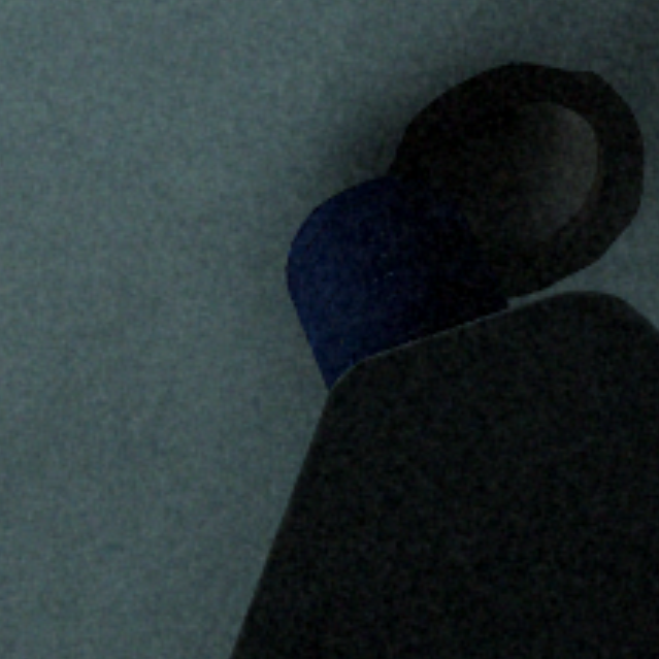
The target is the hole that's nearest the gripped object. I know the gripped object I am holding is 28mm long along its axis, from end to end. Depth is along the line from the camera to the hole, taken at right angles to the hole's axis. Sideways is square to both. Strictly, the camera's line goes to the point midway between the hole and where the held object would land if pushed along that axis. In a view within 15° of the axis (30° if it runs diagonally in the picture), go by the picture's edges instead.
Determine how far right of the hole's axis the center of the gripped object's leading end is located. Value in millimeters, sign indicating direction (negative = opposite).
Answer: -7

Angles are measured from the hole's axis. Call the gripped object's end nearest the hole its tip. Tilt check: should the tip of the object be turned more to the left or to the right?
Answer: left

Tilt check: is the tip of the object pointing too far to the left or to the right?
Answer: right

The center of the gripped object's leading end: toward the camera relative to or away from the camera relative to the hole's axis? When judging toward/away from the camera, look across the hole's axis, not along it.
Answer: Toward

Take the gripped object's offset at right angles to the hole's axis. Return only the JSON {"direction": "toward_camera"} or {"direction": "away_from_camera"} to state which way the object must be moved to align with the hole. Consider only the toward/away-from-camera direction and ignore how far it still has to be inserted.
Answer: {"direction": "away_from_camera"}
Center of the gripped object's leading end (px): (375, 251)
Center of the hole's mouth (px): (515, 185)
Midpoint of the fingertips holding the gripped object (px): (598, 427)
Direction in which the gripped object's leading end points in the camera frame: [-0.25, -0.52, 0.82]
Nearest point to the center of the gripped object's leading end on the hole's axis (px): (553, 244)
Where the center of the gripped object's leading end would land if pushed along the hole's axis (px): (342, 190)
